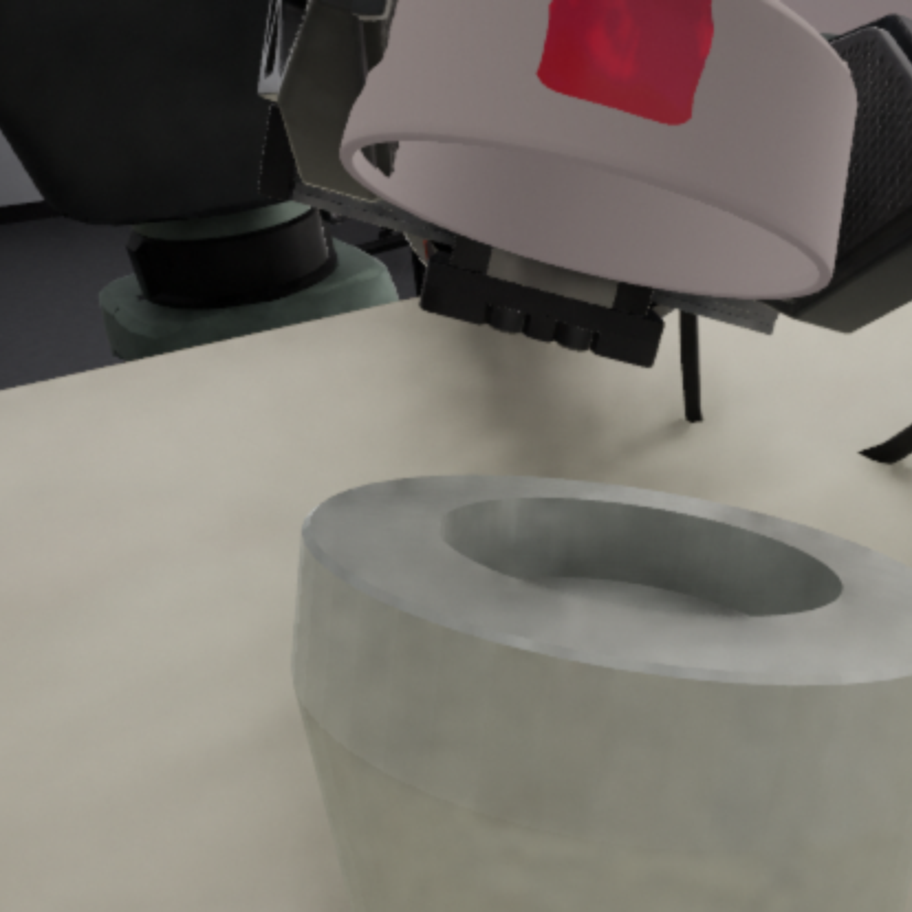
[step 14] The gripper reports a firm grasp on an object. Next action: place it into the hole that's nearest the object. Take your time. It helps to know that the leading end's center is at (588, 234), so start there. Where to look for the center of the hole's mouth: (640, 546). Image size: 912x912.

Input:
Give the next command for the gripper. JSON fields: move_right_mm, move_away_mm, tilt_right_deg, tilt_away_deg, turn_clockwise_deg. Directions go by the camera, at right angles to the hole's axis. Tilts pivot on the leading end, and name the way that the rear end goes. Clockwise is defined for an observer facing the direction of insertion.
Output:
{"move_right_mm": 9.0, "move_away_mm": 12.4, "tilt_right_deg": -4, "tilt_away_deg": -8, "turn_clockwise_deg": 0}
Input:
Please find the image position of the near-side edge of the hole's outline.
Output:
(643, 609)
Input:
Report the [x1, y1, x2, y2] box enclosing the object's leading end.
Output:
[339, 136, 830, 301]
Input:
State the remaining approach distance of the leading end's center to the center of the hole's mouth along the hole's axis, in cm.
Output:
2.88 cm
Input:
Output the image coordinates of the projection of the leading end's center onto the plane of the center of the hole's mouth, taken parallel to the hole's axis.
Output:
(542, 565)
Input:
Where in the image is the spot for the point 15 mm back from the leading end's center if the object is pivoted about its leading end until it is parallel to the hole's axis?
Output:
(615, 38)
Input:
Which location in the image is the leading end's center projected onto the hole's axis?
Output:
(687, 259)
